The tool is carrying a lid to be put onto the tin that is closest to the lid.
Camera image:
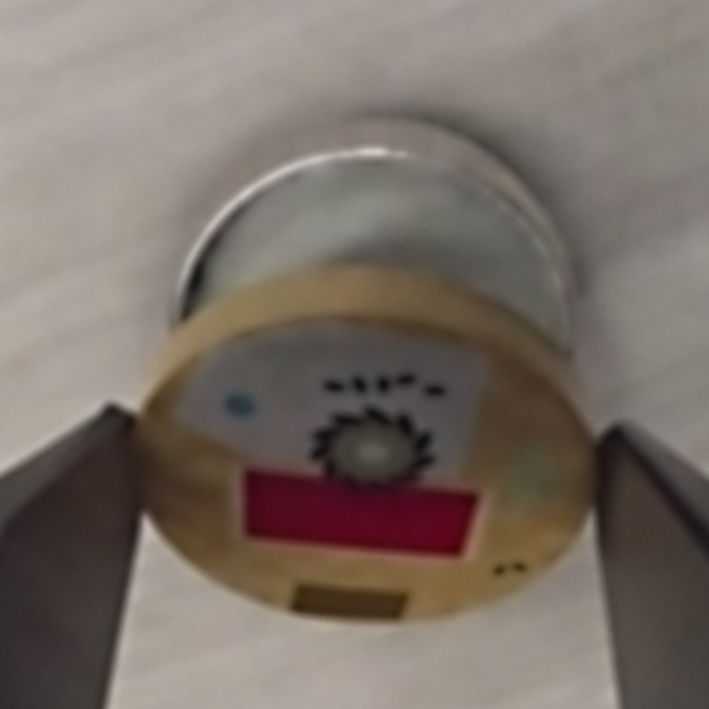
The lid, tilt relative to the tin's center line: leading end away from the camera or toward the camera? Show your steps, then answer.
Leading end at (365, 450)
10 mm back along its center line: (361, 500)
If it were straight, that would be at (363, 487)
The difference has a component of 14.0 px away from the camera
At about 5.64 px/mm, that's 14.0 / 5.64 = 2.5 mm
Its back end leans asin(2.5 / 10) = 14° that way, so its leading end points toward the camera
So: Toward

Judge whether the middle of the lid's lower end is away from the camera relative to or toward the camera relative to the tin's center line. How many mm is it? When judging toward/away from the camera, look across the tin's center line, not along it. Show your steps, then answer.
Leading end at (365, 450), tin at (371, 346)
Gap along the axis ≈ 16.2 mm
Pushed straight on, it lands at (367, 398)
Its miss has a component of 52.7 px away from the camera
Scale that way ≈ 5.37 px/mm
Offset = 52.7 / 5.37 = 9.8 mm
So: 9.8 mm away

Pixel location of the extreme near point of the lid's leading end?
(371, 264)

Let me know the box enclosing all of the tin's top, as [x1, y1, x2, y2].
[168, 145, 575, 513]

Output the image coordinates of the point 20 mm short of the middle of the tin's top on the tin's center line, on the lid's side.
(369, 407)

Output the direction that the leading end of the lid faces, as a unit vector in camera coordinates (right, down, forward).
[0.03, -0.61, 0.79]
